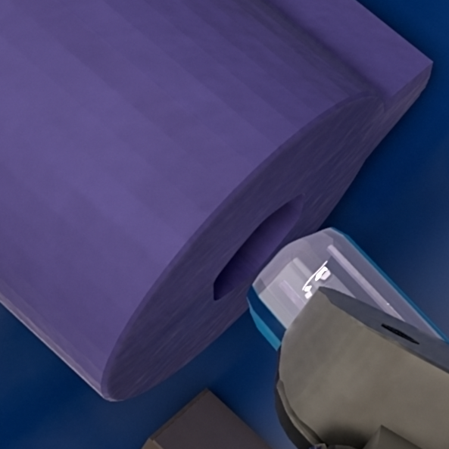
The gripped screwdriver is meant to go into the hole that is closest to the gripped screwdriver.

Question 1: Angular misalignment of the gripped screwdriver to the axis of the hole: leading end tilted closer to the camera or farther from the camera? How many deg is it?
12° farther
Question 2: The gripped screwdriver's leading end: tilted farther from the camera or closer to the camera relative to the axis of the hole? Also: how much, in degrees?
12° farther
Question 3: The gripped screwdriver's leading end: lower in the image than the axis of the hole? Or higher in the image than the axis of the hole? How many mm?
0.9 mm higher
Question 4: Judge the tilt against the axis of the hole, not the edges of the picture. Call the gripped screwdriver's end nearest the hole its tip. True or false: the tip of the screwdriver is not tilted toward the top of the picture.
False
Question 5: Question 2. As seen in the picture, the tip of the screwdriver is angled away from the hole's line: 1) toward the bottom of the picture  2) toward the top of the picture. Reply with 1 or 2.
2
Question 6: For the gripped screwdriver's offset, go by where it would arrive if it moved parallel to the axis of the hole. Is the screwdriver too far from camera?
Yes
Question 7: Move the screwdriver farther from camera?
No
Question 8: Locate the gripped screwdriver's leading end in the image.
(286,263)
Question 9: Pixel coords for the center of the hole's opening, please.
(260,247)
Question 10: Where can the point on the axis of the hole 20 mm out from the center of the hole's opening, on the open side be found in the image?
(343,318)
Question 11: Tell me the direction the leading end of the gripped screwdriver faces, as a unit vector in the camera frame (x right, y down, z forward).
[-0.68, -0.64, 0.35]
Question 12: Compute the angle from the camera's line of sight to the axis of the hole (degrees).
78
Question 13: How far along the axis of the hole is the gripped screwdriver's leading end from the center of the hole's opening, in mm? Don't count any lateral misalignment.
5.4 mm
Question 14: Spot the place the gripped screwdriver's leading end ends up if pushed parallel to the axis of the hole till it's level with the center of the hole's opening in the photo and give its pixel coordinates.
(264,244)
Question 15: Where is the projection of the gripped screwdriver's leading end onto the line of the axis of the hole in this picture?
(282,266)
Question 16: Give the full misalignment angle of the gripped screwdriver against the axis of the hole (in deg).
14
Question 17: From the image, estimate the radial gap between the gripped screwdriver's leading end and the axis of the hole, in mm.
1.9
